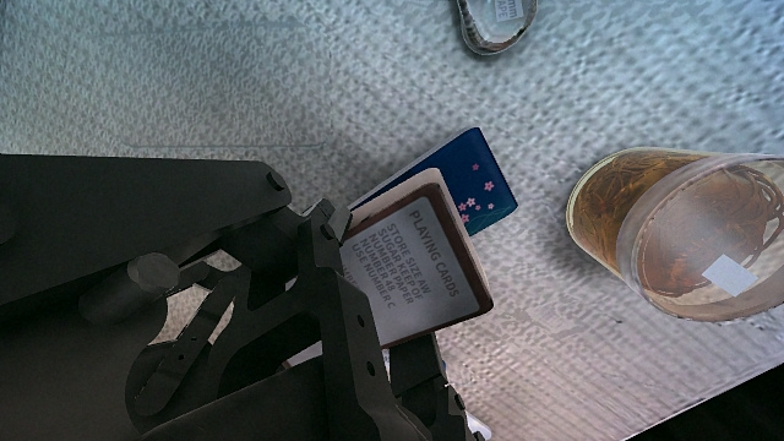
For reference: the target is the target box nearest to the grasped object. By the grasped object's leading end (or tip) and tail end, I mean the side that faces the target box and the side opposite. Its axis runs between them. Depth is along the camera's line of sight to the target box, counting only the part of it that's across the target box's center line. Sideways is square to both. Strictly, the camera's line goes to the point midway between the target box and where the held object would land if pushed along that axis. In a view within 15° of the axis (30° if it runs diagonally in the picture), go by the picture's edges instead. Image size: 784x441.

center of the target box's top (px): (372, 247)
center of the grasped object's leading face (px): (360, 272)
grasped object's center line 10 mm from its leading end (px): (355, 284)
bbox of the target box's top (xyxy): [258, 132, 513, 330]
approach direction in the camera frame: [0.12, -0.32, 0.94]
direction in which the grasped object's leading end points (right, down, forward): [0.16, -0.41, 0.90]
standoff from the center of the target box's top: 27.1 mm
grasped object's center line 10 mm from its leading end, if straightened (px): (356, 282)
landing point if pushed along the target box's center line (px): (370, 250)
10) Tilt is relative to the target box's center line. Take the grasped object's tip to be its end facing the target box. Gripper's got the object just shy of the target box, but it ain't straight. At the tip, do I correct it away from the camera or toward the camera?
Away
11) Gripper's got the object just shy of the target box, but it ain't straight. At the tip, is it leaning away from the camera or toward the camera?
Toward
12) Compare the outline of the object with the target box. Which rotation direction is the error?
Clockwise
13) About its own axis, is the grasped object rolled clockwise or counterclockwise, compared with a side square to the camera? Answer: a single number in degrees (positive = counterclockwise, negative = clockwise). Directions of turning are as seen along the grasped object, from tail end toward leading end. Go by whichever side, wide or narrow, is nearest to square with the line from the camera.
-35.0
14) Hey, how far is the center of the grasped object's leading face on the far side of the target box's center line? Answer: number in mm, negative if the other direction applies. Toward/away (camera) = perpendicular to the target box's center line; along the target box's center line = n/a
2.4
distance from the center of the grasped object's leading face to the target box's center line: 2.4 mm
